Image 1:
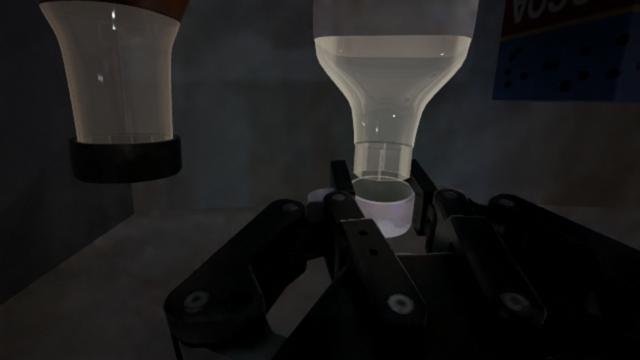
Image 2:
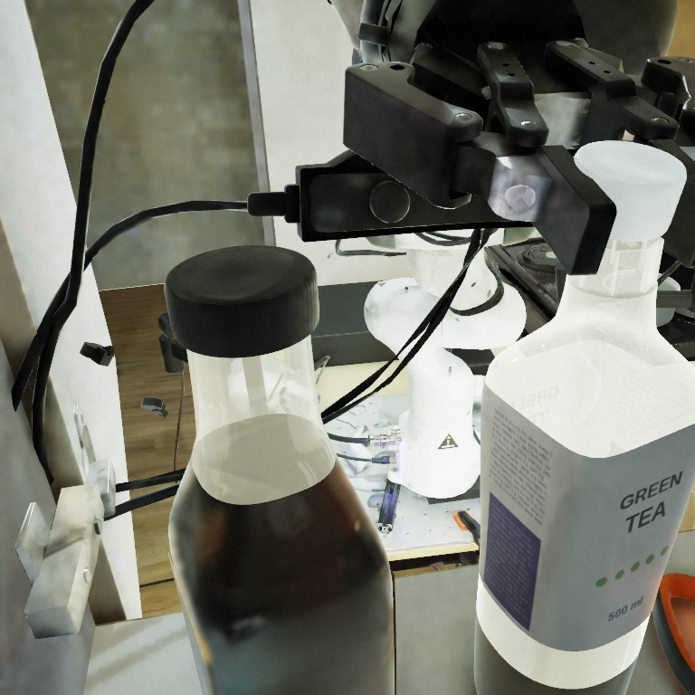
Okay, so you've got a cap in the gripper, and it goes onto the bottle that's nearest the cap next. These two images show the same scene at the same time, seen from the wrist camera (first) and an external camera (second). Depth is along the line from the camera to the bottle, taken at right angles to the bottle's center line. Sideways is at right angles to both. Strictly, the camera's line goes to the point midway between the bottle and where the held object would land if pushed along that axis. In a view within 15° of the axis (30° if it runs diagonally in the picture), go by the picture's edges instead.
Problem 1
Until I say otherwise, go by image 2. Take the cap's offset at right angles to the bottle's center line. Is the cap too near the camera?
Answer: No

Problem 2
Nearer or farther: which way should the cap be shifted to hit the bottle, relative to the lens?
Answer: Nearer

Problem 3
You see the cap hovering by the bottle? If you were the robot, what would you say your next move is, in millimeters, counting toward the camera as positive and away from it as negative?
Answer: +2.2 mm

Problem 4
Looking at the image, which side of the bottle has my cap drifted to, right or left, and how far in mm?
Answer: Left, 1.8 mm

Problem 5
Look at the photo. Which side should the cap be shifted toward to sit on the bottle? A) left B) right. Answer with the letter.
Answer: B

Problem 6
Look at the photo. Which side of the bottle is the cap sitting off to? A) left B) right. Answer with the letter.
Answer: A

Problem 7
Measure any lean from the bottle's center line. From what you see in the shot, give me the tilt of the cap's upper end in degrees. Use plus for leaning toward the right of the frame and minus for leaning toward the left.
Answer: 8°

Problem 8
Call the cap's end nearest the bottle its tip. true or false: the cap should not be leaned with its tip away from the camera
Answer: true

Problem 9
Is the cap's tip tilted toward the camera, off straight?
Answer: No.

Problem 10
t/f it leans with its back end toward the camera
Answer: true
